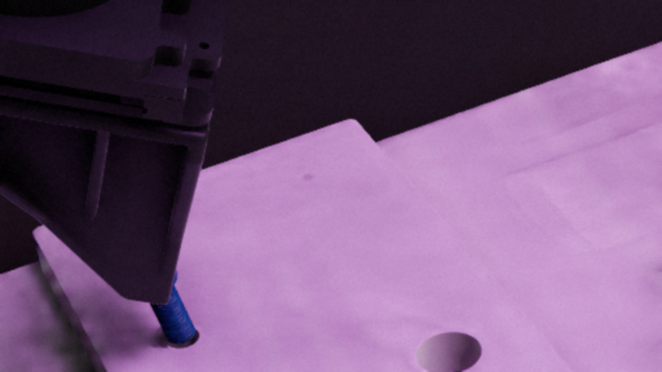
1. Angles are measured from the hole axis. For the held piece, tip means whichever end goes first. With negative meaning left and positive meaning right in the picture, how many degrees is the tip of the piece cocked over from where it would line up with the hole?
10°
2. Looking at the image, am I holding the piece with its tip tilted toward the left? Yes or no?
No
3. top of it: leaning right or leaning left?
left
